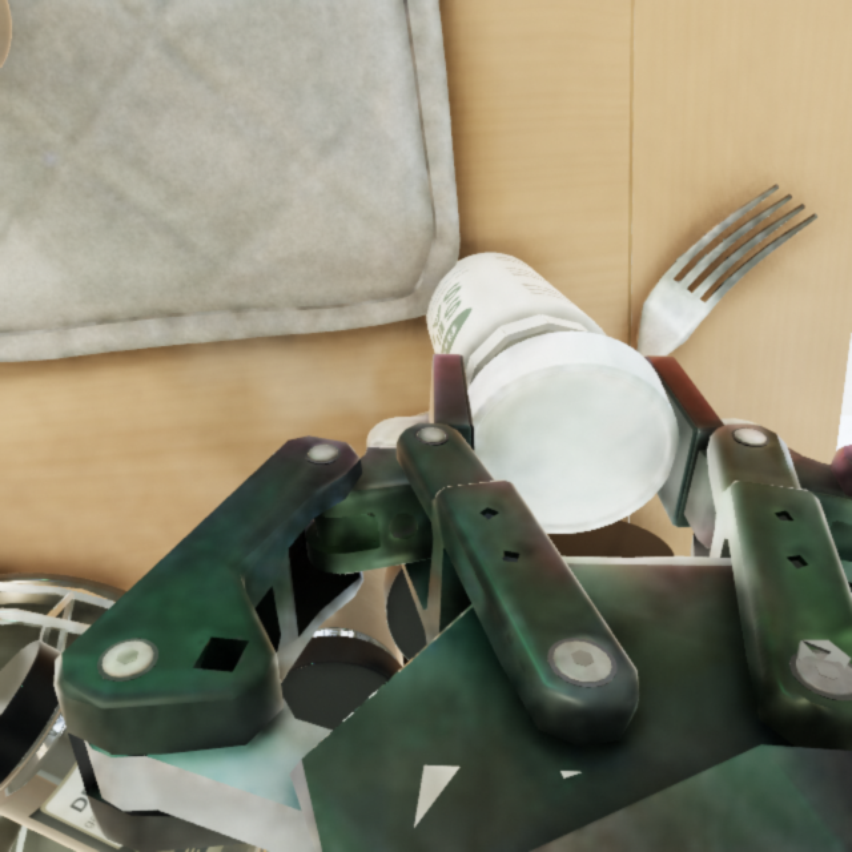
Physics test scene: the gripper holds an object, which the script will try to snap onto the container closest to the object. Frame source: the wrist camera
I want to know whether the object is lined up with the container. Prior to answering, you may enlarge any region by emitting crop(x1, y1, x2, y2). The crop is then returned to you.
crop(390, 220, 750, 580)
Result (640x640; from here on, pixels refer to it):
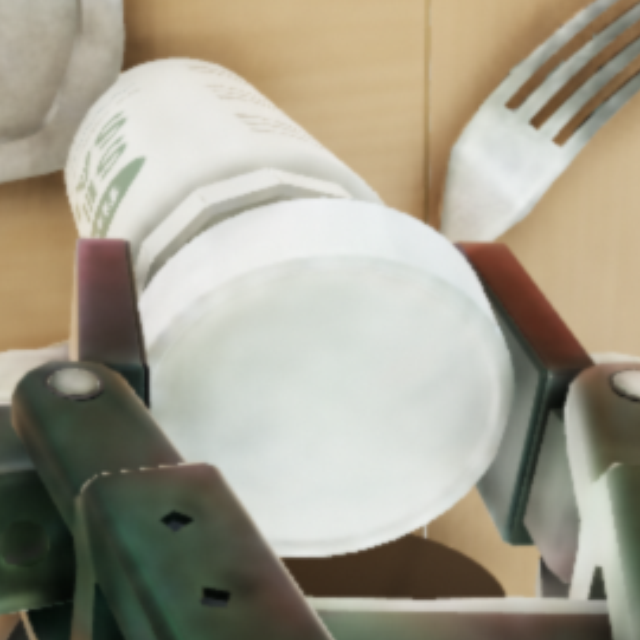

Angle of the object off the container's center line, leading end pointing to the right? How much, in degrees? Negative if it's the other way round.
5

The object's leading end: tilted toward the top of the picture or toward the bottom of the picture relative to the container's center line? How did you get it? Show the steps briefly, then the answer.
Leading end at (305, 355)
10 mm back along its center line: (318, 408)
If it were straight, that would be at (328, 388)
The difference has a component of 21.2 px toward the bottom of the picture
At about 8.52 px/mm, that's 21.2 / 8.52 = 2.5 mm
Its back end leans asin(2.5 / 10) = 14° that way, so its leading end points toward the top of the picture
Final answer: up

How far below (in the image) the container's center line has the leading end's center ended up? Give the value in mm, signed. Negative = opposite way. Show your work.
Leading end at (305, 355), container at (277, 325)
Gap along the axis ≈ 13.1 mm
Pushed straight on, it lands at (278, 318)
Its miss has a component of 6.3 px toward the top of the picture
Scale that way ≈ 7.61 px/mm
Offset = 6.3 / 7.61 = 0.8 mm
Final answer: -0.8

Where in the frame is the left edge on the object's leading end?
(123, 352)

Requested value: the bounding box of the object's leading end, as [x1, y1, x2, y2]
[124, 196, 489, 492]

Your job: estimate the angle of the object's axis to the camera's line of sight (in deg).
36

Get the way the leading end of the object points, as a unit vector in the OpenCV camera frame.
[0.01, -0.58, 0.81]

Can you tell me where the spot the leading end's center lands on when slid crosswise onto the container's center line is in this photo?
(303, 362)
